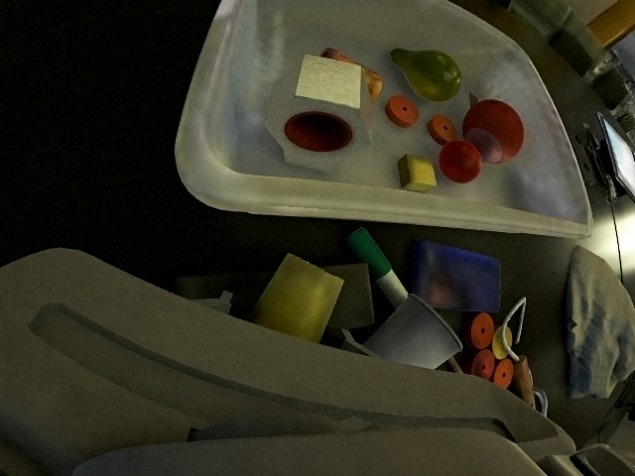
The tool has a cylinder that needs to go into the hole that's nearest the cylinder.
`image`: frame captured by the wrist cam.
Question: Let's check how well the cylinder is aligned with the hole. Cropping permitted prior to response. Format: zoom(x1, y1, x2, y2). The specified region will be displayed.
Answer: zoom(110, 0, 500, 390)
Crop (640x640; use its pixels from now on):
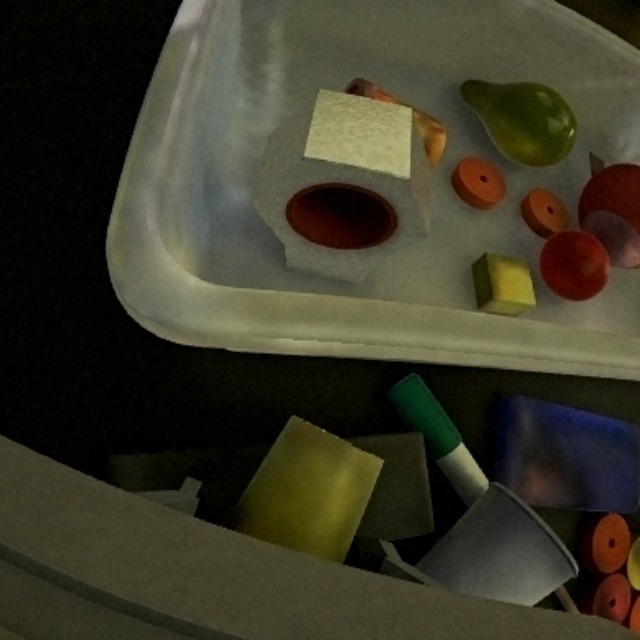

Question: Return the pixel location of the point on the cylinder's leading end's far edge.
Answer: [340, 437]

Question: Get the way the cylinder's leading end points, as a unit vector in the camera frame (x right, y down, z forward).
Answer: [0.45, -0.89, 0.08]

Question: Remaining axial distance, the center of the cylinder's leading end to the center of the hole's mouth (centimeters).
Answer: 8.65 cm

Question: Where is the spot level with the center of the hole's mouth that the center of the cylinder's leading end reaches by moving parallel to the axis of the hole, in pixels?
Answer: [362, 211]

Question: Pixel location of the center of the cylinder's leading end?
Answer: [338, 437]

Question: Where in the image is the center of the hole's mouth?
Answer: [341, 219]

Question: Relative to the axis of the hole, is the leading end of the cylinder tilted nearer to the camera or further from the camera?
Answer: Nearer

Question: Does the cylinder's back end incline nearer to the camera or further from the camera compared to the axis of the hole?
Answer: Further

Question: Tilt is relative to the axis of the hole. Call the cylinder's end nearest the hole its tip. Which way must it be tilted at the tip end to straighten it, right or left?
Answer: left

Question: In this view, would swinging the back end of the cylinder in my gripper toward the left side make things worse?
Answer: Yes

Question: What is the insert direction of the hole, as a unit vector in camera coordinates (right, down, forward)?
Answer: [0.11, -0.96, 0.27]

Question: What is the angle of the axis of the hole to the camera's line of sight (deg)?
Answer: 54°

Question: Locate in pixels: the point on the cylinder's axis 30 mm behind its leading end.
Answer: [295, 521]

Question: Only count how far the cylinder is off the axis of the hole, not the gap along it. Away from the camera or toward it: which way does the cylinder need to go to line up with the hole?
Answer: away

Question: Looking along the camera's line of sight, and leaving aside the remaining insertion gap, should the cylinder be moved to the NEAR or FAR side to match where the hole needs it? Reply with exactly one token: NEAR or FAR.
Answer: FAR

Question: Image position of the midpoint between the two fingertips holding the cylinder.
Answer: [283, 530]

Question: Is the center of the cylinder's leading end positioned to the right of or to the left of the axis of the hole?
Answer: Right

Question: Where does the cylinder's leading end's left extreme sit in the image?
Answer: [291, 414]
